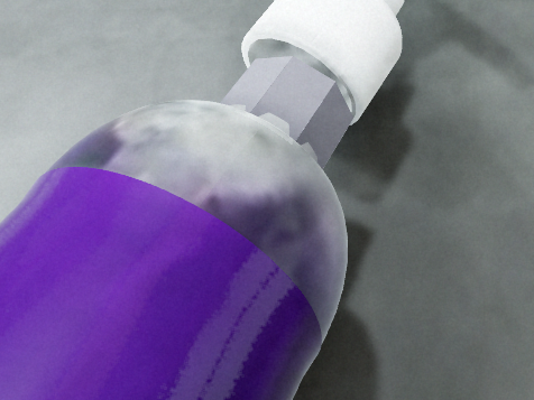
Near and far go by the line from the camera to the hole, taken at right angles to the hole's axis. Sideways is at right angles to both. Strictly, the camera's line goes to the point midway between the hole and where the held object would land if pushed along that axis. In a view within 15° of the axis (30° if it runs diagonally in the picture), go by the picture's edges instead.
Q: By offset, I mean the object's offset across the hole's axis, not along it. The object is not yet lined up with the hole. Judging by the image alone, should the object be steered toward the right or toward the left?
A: Toward the left
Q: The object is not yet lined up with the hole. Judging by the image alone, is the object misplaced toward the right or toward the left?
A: Toward the right
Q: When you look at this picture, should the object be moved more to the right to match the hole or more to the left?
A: left
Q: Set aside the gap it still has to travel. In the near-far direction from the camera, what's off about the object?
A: It's too near the camera.
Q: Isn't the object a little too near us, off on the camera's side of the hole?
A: Yes
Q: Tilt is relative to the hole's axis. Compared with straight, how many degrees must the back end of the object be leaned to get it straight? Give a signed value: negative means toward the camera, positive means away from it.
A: +11°
